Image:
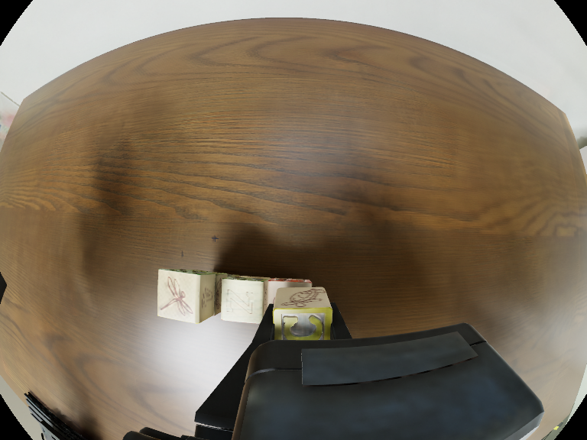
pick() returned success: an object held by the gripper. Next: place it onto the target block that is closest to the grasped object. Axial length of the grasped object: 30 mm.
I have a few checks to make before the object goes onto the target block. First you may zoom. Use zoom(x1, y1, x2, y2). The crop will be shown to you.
zoom(250, 240, 380, 370)
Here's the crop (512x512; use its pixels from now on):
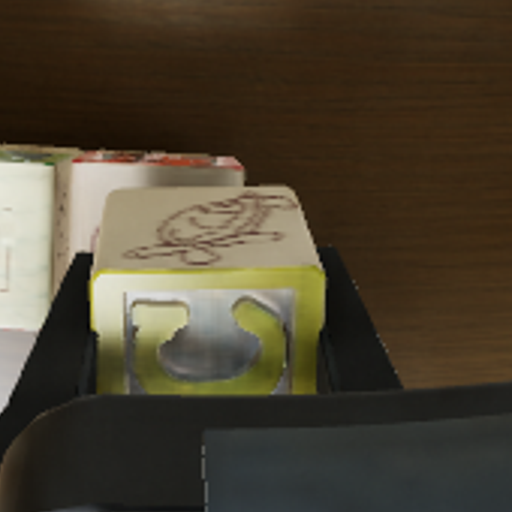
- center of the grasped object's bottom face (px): x=200, y=272
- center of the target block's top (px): x=154, y=250
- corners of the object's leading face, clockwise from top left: x=104, y=186, x=296, y=183, x=290, y=348, x=109, y=351
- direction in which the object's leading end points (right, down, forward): [0.00, -0.07, 1.00]
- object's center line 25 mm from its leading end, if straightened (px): x=205, y=305
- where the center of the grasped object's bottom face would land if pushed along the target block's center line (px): x=199, y=262

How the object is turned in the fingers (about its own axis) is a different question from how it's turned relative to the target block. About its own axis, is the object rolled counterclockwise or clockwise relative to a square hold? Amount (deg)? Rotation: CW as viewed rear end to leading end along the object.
counterclockwise, 1 deg

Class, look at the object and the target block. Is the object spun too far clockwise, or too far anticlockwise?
anticlockwise

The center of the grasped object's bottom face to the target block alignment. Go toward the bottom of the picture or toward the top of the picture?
up

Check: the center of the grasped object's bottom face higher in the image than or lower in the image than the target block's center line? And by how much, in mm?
lower, 2.0 mm

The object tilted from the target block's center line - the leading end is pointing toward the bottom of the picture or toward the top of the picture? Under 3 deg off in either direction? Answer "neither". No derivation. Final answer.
up

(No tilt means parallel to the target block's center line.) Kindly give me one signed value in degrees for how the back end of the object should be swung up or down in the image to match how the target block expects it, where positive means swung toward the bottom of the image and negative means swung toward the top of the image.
-15°

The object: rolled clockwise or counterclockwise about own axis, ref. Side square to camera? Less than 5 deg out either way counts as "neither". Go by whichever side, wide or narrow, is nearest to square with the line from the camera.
neither
